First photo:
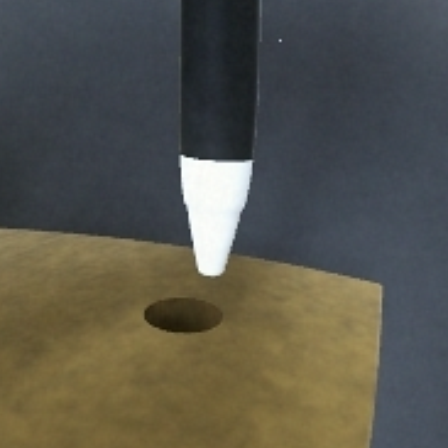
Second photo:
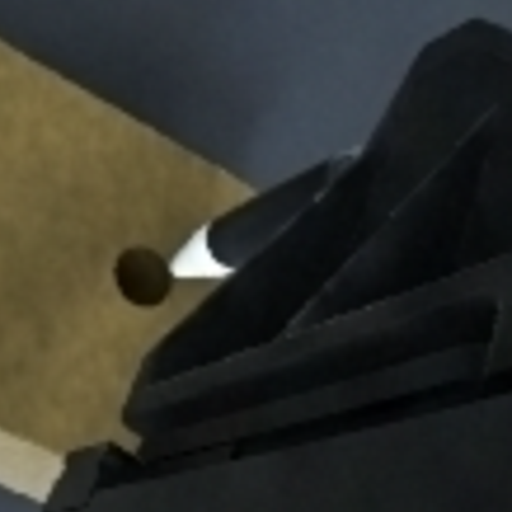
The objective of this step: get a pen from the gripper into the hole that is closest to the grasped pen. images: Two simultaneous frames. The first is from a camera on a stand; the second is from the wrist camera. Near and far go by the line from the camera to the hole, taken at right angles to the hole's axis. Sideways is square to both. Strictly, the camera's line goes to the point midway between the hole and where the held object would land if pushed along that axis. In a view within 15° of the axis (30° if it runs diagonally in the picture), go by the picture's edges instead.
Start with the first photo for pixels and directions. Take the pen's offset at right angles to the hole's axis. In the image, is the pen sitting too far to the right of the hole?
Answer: Yes

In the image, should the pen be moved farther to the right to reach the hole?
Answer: No
